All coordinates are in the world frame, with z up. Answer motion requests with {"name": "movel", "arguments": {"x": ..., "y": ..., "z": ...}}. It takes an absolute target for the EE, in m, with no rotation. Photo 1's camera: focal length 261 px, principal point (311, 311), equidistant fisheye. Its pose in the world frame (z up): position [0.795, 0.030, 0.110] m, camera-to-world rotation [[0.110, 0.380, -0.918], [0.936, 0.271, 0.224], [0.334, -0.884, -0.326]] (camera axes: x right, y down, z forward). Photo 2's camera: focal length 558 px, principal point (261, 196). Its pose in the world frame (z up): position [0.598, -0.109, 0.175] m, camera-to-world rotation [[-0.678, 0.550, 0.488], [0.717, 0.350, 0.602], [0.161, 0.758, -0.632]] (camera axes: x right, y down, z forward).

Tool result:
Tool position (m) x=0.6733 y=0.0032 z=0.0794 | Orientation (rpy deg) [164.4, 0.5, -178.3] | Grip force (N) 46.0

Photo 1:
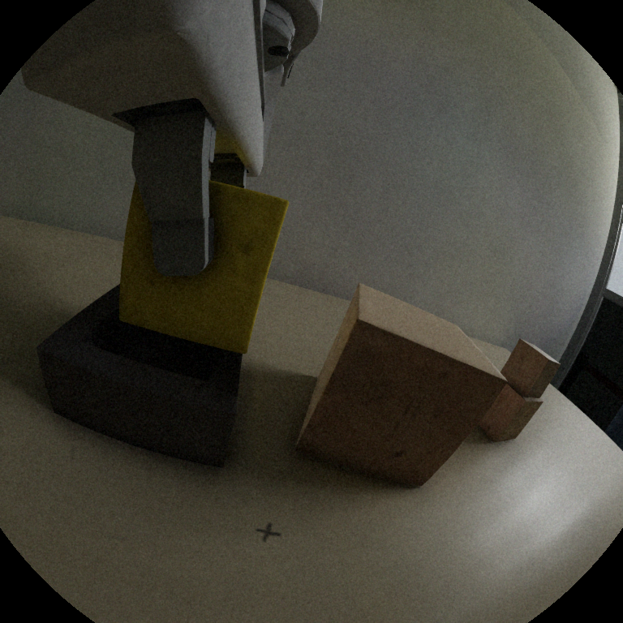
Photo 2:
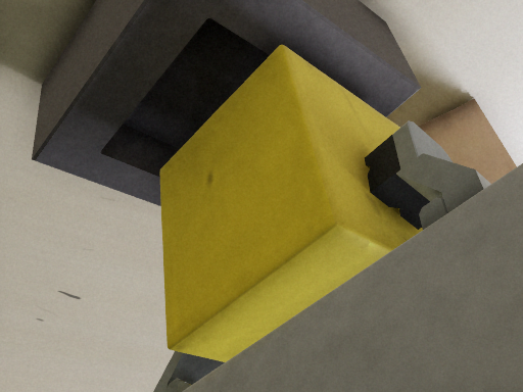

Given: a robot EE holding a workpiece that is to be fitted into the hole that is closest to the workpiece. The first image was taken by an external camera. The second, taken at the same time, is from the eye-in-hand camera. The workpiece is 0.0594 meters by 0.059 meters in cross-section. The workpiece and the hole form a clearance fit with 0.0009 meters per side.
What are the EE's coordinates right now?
x=0.6733 y=0.0032 z=0.0794

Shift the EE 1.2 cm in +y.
{"name": "movel", "arguments": {"x": 0.6733, "y": 0.0152, "z": 0.0794}}
